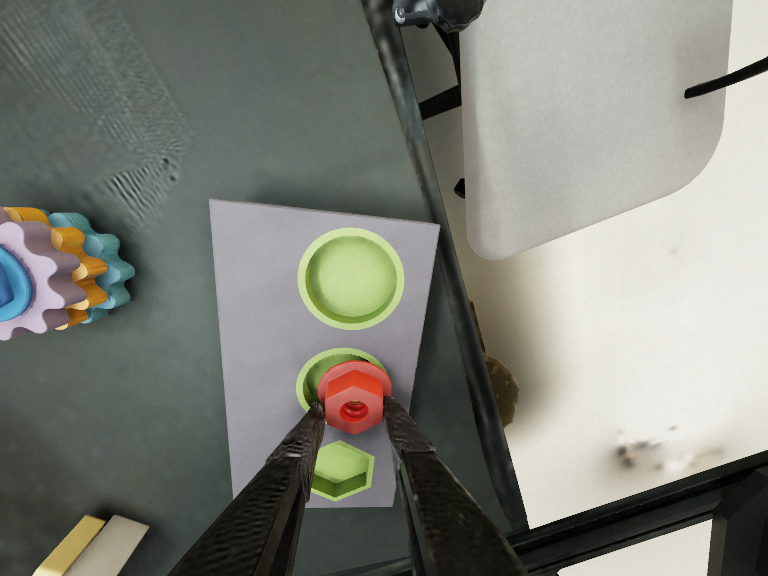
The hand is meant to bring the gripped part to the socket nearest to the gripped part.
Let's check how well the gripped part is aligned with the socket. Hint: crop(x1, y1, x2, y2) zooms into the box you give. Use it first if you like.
crop(280, 310, 450, 480)
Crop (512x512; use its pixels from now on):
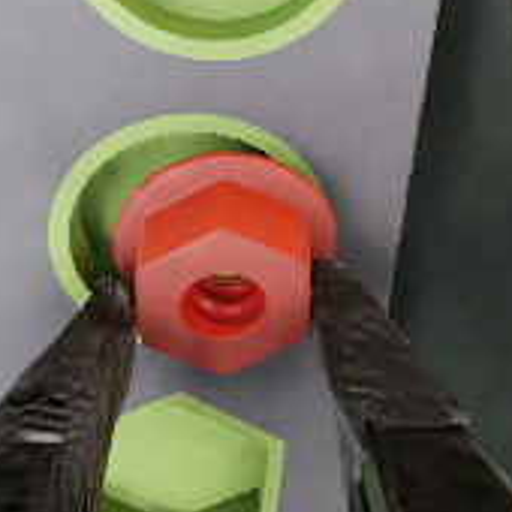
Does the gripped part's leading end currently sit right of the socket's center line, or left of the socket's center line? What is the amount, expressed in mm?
right, 6 mm
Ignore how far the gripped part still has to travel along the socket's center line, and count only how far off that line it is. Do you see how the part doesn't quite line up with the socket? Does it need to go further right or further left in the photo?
It needs to go further left.
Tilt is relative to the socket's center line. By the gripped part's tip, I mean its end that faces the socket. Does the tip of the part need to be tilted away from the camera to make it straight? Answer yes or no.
yes
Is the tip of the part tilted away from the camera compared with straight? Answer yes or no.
no
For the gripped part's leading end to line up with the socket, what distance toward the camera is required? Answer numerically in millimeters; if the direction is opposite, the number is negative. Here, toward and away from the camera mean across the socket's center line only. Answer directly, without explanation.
-2
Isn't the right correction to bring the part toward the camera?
No
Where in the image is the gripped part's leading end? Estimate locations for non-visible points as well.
(227, 239)
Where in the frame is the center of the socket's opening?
(191, 237)
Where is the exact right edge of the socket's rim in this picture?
(310, 241)
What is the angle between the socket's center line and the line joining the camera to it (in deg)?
38.7 deg
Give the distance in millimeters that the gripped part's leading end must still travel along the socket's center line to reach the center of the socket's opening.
2 mm
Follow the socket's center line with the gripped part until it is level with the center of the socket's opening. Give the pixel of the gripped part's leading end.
(227, 229)
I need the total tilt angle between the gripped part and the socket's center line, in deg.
4.9 deg
